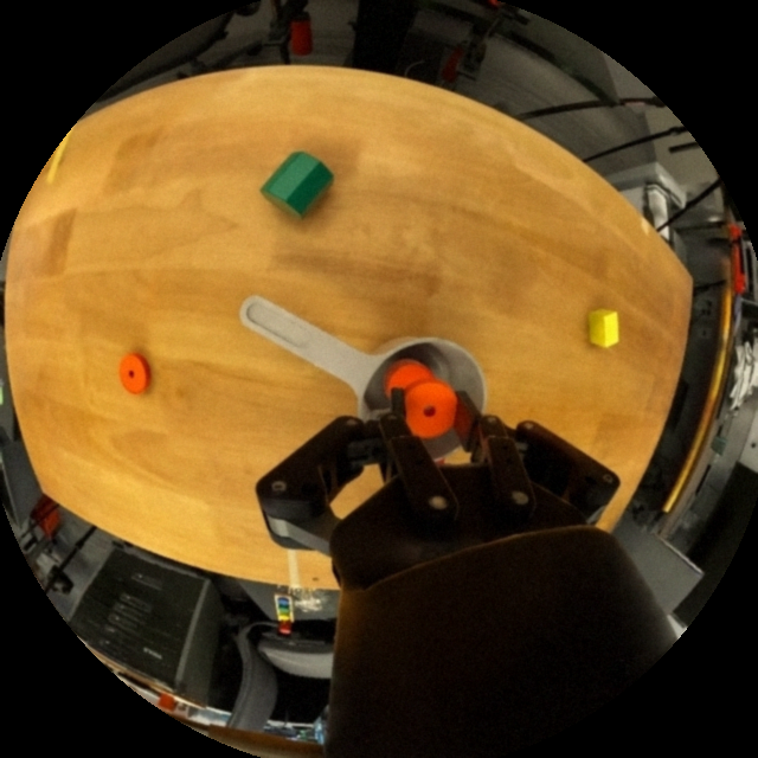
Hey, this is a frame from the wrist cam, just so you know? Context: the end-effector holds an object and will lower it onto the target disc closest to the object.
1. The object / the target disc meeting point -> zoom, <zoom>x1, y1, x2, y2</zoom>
<zoom>340, 340, 460, 460</zoom>
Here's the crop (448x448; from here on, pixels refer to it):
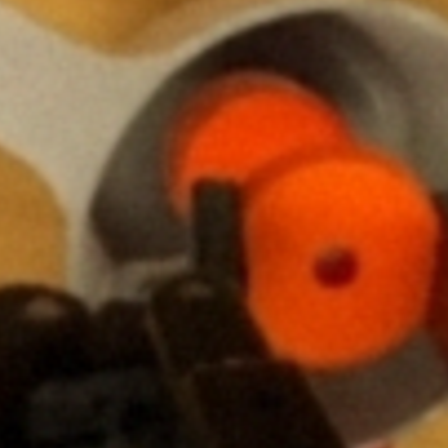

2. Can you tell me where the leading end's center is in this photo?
(325, 243)

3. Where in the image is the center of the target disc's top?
(271, 182)

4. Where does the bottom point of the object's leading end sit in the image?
(317, 338)

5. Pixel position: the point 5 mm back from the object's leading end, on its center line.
(329, 256)

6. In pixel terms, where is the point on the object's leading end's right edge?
(433, 244)

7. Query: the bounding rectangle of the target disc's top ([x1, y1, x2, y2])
[178, 89, 360, 269]

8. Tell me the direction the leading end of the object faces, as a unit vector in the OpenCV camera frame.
[0.02, -0.36, 0.93]

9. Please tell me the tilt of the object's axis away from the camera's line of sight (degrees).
28

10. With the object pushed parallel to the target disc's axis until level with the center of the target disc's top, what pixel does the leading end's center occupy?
(273, 182)

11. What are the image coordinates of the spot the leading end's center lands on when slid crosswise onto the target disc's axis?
(323, 243)

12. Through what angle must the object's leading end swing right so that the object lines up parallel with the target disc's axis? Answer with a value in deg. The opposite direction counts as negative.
-10

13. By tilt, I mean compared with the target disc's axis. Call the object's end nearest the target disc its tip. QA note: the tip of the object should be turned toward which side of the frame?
Left

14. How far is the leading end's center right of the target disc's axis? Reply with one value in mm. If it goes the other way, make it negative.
0.4

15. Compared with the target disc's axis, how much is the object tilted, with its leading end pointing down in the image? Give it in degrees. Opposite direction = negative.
-5
